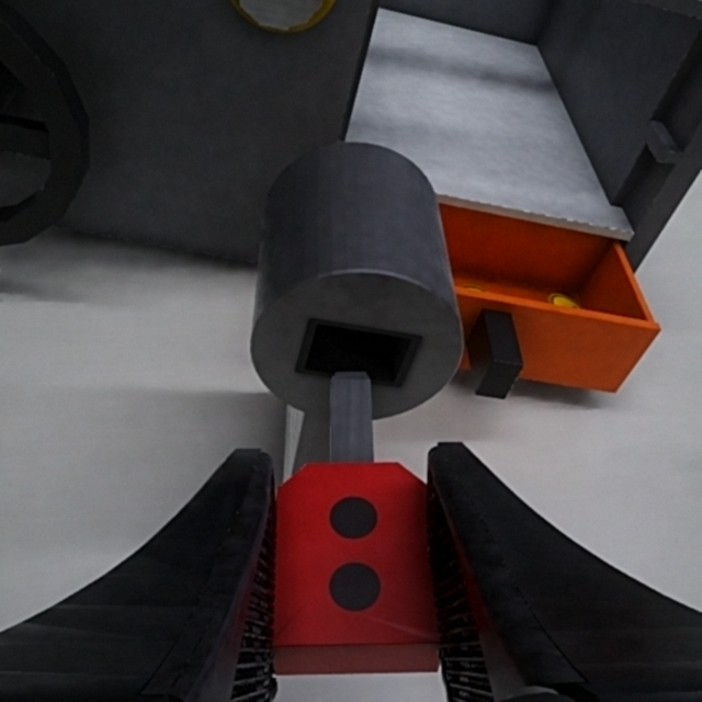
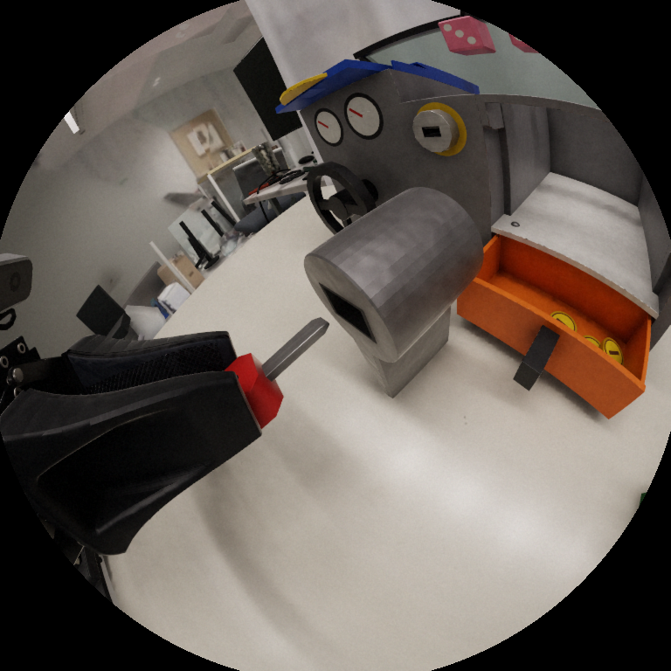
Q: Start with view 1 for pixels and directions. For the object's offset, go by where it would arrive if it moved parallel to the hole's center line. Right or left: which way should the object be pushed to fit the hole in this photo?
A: It should be pushed to the right.
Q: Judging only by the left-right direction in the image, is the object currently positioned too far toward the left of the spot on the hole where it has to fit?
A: Yes
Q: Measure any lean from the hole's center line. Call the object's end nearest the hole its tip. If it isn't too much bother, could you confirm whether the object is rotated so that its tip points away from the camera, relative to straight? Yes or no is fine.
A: No
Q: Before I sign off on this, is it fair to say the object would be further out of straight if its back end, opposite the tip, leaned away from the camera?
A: Yes
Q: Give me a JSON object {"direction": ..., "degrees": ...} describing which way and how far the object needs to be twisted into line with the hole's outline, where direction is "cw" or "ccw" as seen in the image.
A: {"direction": "cw", "degrees": 14}
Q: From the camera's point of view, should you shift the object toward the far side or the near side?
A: The far side
